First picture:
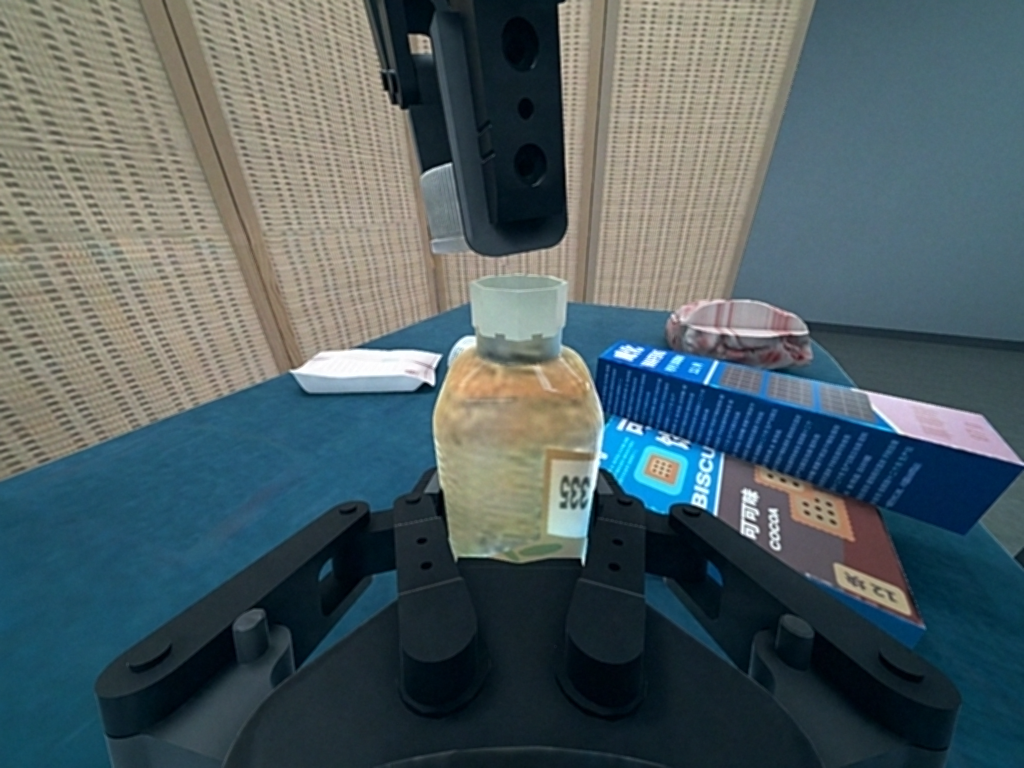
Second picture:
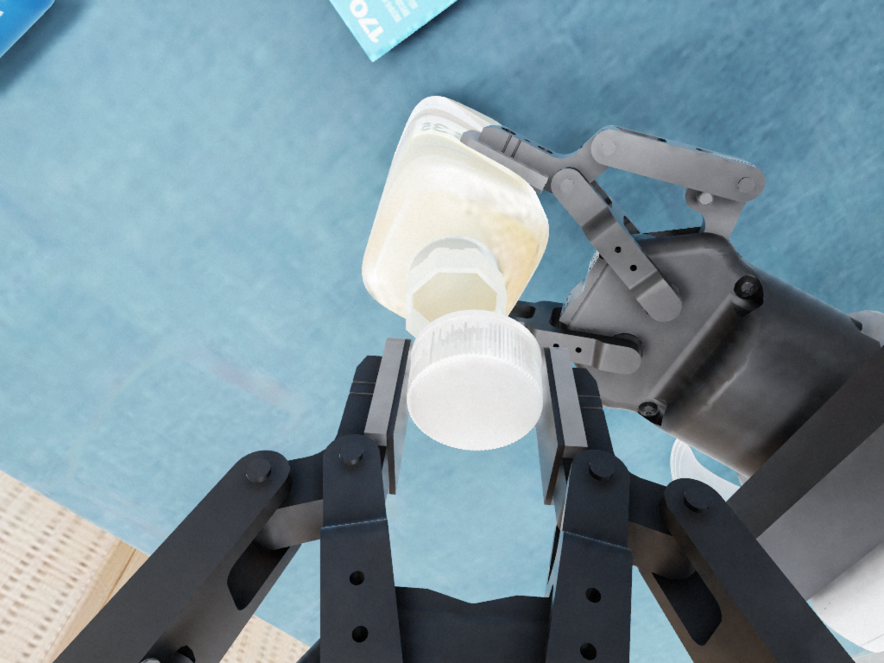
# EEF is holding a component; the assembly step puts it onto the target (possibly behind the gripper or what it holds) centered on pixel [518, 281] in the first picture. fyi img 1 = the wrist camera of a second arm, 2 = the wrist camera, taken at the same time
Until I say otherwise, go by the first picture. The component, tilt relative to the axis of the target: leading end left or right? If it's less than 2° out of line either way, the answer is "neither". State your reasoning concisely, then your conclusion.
Leading end at (498, 242)
10 mm back along its center line: (492, 202)
If it were straight, that would be at (497, 202)
The difference has a component of 4.9 px left
At about 3.75 px/mm, that's 4.9 / 3.75 = 1.3 mm
Its tail end leans asin(1.3 / 10) = 7° that way, so its leading end points right
=> right
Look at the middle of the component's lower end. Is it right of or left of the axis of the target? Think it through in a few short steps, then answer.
Leading end at (498, 242), target at (518, 281)
Gap along the axis ≈ 12.0 mm
Pushed straight on, it lands at (499, 286)
Its miss has a component of 19.3 px left
Scale that way ≈ 3.24 px/mm
Offset = 19.3 / 3.24 = 6.0 mm
=> left
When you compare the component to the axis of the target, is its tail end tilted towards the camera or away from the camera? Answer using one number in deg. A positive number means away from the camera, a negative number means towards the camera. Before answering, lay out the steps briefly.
If it were straight, the component would be seen about 86° from end-on
It's seen about 87° from end-on
Its tail end leans 87 - 86 = 1° away from the camera, so its leading end points towards the camera
=> 1
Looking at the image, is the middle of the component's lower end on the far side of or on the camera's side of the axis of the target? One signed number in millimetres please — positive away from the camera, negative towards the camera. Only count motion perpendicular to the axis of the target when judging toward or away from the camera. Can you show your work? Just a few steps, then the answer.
The first picture: leading end at (498, 242), target at (518, 281)
The second picture: leading end at (475, 361), target at (455, 313)
Let g be the gap along the axis, d the offset away from the first picture's camera, and s the offset to the right in the first picture
s ≈ -6.0 mm
In the first picture it looks 10.4 mm out along the axis: 0.99 g + 0.16 d = 10.4
In the second picture it looks 5.5 mm across the axis (right is positive): -0.91 d + 0.41 s = 5.5
Solving: g = 11.9 mm, d = -8.7 mm
=> -8.7
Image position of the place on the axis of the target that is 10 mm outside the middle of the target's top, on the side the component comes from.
(518, 247)
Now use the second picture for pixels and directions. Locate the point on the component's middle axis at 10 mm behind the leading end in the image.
(474, 386)
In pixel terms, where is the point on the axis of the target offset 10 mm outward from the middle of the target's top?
(455, 331)
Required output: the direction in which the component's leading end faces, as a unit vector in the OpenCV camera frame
[0.07, -0.62, 0.78]
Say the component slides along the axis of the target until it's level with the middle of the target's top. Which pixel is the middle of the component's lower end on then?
(473, 339)
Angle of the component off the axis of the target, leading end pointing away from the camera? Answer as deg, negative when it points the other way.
-7
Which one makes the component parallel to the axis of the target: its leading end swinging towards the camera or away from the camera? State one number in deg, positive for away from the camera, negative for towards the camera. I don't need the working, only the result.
7
